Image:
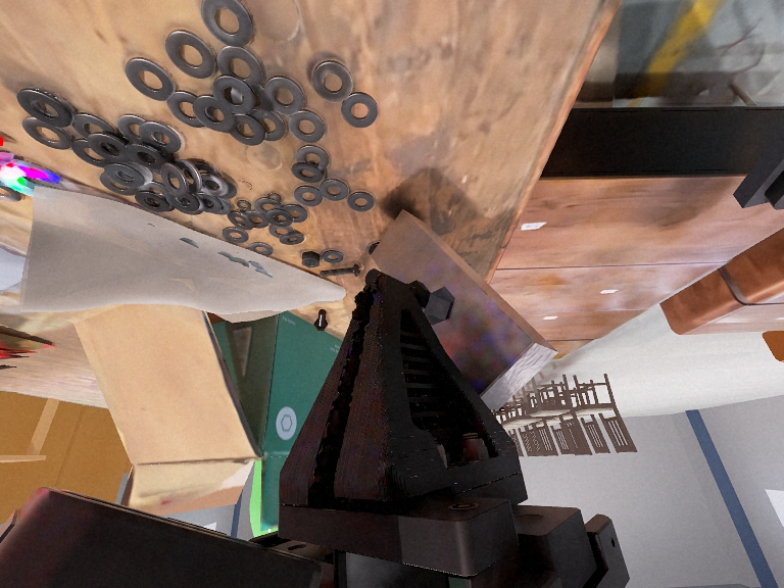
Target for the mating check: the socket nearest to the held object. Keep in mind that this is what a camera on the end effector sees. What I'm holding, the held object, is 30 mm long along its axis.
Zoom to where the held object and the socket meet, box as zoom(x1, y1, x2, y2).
zoom(350, 210, 480, 340)
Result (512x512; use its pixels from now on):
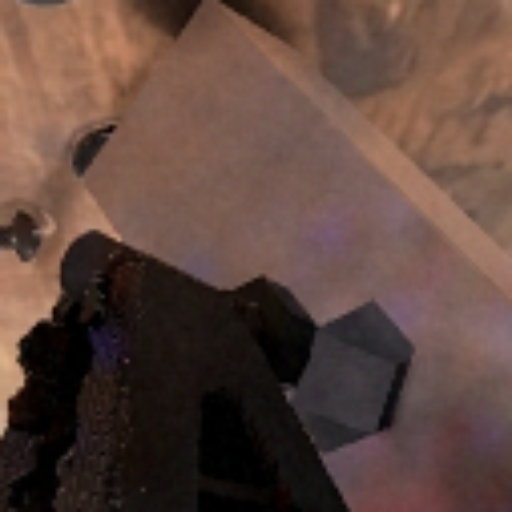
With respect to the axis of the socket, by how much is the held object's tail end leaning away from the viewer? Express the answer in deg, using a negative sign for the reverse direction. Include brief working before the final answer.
If it were straight, the held object would be seen about 46° from end-on
It's seen about 46° from end-on
Its tail end leans 46 - 46 = 0°
So: 0
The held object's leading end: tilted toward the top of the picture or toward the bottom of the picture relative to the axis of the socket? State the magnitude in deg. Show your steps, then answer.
Leading end at (272, 350)
30 mm back along its center line: (79, 263)
If it were straight, that would be at (75, 272)
The difference has a component of 10.2 px toward the top of the picture
At about 9.74 px/mm, that's 10.2 / 9.74 = 1.0 mm
Its tail end leans asin(1.0 / 30) = 2° that way, so its leading end points toward the bottom of the picture
So: 2° down
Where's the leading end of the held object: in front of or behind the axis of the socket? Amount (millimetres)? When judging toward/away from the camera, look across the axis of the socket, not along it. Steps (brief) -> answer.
Leading end at (272, 350), socket at (349, 376)
Gap along the axis ≈ 16.1 mm
Pushed straight in, it lands at (359, 384)
Its miss has a component of 12.0 px toward the viewer
Scale that way ≈ 5.94 px/mm
Offset = 12.0 / 5.94 = 2.0 mm
So: 2.0 mm in front
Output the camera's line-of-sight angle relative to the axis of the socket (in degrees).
43
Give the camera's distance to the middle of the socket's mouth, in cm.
16.6 cm
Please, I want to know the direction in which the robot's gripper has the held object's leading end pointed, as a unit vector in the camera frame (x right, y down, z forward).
[0.71, 0.31, 0.63]
